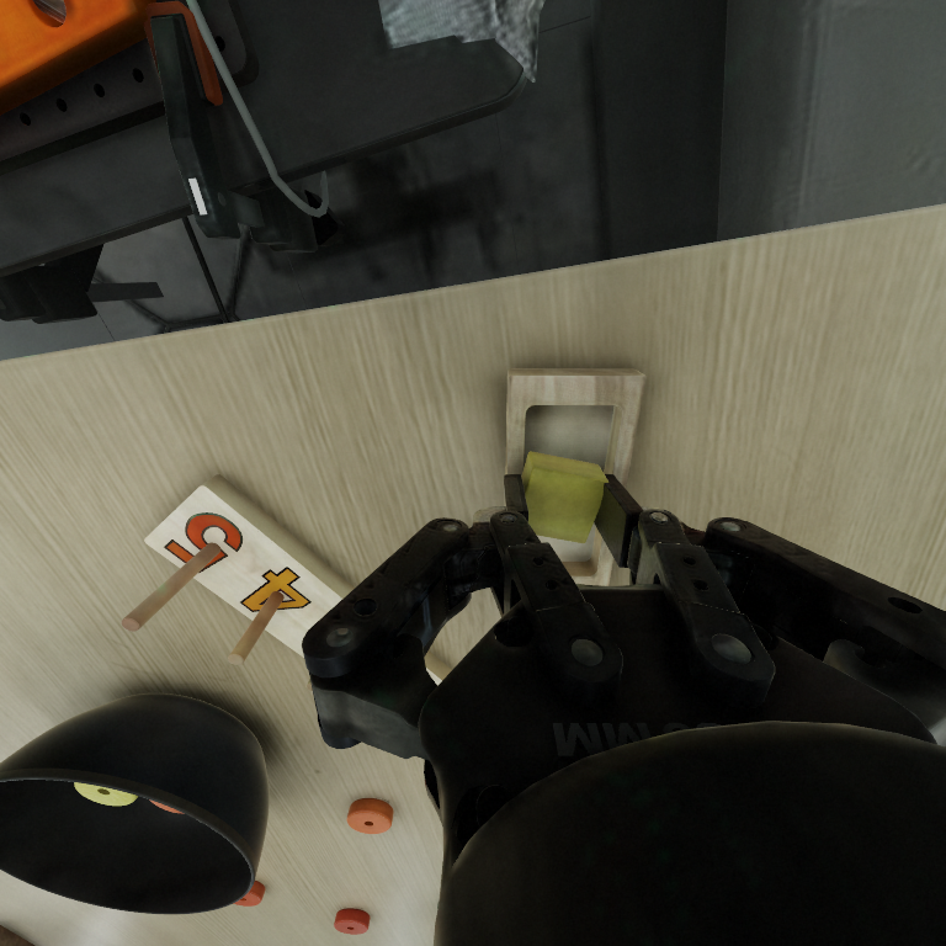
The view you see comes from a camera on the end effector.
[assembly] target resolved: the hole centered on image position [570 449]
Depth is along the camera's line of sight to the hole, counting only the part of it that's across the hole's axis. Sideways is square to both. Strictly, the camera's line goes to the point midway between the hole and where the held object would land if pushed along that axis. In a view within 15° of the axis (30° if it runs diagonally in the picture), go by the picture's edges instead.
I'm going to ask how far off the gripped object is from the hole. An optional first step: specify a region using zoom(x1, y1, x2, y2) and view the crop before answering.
zoom(420, 330, 670, 580)
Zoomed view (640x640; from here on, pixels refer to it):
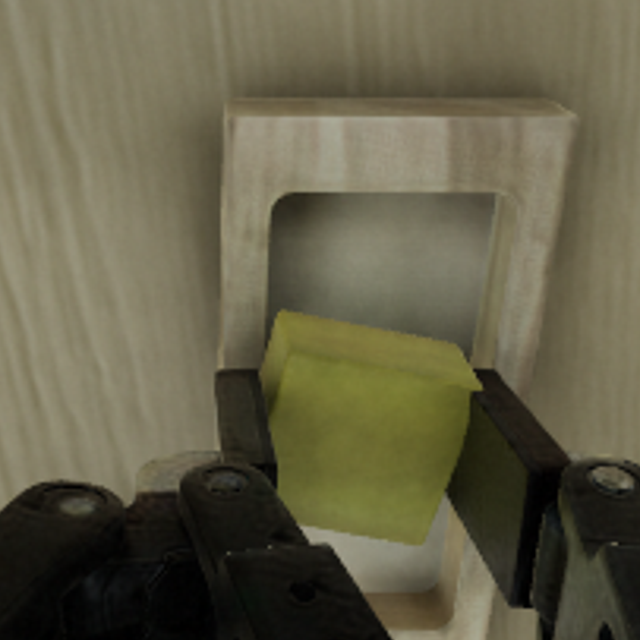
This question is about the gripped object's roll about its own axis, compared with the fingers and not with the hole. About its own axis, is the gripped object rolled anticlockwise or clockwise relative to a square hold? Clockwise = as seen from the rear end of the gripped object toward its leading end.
Clockwise
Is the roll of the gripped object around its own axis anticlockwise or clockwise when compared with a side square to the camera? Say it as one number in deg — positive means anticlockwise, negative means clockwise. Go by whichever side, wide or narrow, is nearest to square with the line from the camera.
-32
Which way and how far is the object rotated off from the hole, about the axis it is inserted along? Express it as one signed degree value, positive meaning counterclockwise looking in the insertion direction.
-11°
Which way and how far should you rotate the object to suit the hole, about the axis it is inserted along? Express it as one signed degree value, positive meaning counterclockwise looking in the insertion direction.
+11°
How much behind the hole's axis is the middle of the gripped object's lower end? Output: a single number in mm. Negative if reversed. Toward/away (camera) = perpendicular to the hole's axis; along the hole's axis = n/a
13.3
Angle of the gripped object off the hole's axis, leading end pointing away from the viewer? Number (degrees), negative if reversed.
0
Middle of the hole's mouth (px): (383, 304)
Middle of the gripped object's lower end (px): (342, 403)
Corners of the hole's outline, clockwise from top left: (271, 191), (522, 192), (486, 406), (259, 404)
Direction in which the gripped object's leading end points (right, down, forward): [0.03, -0.44, 0.90]
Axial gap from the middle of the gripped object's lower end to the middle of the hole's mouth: 3.0 mm
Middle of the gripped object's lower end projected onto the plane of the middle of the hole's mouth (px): (340, 395)
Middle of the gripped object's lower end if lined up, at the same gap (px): (387, 311)
